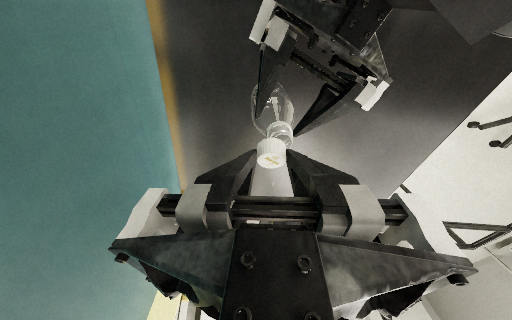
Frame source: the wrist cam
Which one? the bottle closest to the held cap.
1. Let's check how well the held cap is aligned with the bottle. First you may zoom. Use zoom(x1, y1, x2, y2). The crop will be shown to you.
zoom(220, 110, 320, 210)
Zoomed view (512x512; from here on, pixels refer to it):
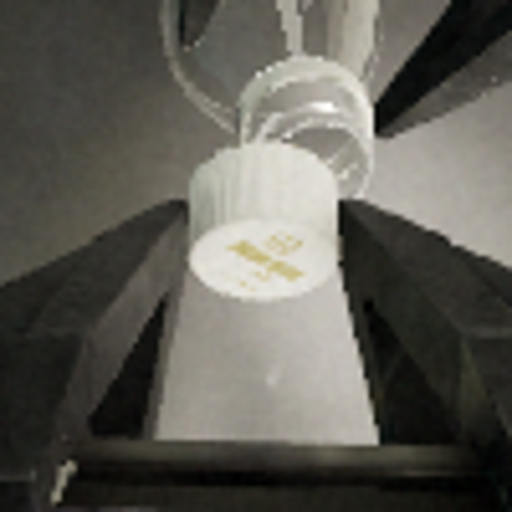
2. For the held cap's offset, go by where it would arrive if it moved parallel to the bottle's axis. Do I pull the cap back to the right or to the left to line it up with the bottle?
right
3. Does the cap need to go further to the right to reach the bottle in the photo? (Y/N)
Y
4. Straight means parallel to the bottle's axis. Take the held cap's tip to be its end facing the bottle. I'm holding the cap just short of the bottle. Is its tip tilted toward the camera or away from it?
Toward the camera.
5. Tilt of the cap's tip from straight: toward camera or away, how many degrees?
Toward, 17.5°
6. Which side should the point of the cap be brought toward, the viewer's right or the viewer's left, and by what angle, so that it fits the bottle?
The viewer's left, 9.3°
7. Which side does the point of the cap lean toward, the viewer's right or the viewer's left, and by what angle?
The viewer's right, 9.3°
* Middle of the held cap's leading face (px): (262, 189)
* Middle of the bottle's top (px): (316, 170)
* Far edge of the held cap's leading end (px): (278, 231)
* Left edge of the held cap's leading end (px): (191, 199)
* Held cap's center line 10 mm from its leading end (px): (262, 228)
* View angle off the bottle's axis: 32.3°
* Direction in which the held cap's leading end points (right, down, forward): [0.05, -0.83, 0.56]
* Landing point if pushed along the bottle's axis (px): (260, 177)
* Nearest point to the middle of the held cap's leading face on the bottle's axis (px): (320, 183)
